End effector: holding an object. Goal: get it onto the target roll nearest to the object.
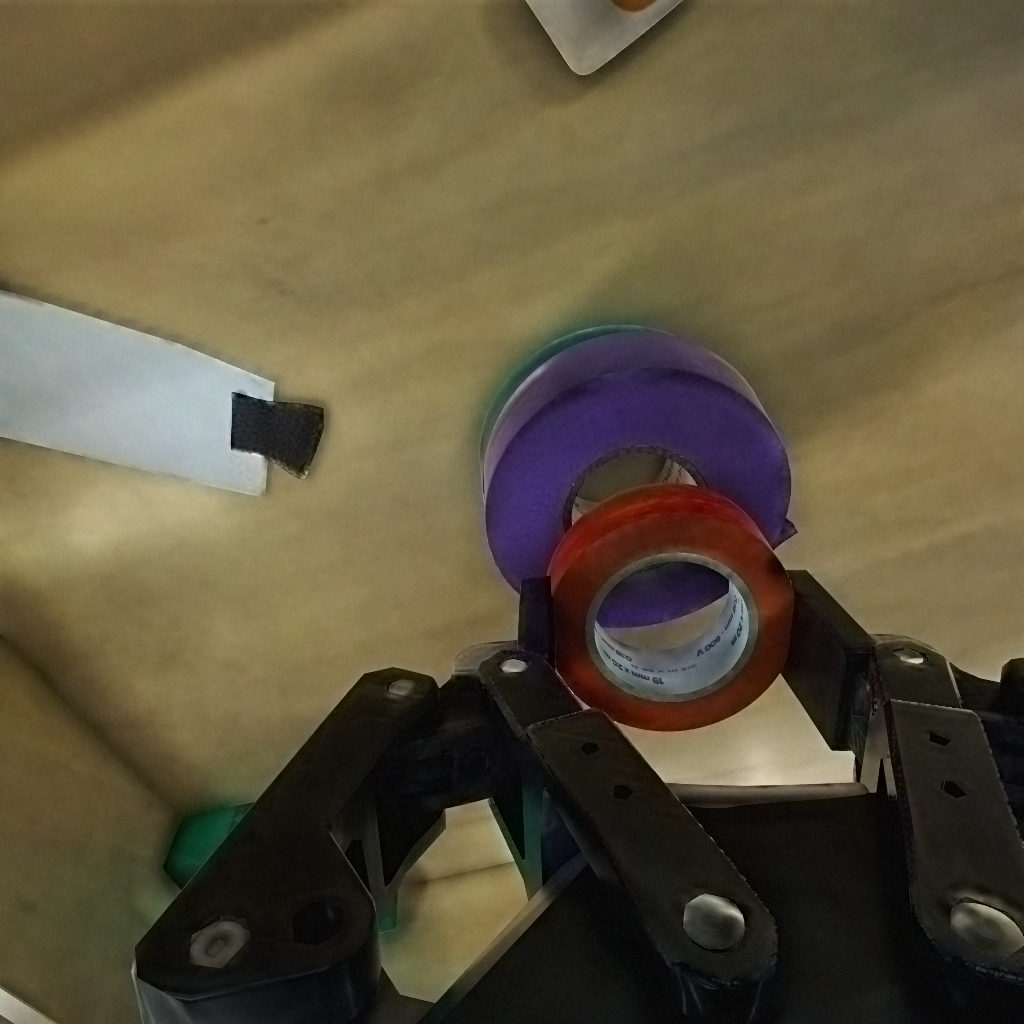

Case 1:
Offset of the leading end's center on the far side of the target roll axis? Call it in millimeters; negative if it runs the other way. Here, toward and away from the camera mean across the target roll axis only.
+15.9
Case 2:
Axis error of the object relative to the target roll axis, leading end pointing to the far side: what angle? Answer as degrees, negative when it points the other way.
+13.3
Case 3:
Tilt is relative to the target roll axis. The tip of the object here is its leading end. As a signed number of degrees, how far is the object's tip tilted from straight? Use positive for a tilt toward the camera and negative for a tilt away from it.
-13.3°
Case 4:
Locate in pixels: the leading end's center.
[658, 589]
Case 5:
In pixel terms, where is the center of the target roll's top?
[635, 514]
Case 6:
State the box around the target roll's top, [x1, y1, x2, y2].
[484, 366, 792, 628]
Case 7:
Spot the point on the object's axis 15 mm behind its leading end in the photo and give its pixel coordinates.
[669, 619]
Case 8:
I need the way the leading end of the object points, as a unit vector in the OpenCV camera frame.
[0.03, -0.33, 0.94]
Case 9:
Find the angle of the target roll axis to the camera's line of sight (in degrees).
34.1°
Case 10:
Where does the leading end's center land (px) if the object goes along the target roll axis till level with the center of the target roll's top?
[651, 566]
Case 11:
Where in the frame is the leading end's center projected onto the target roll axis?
[642, 536]
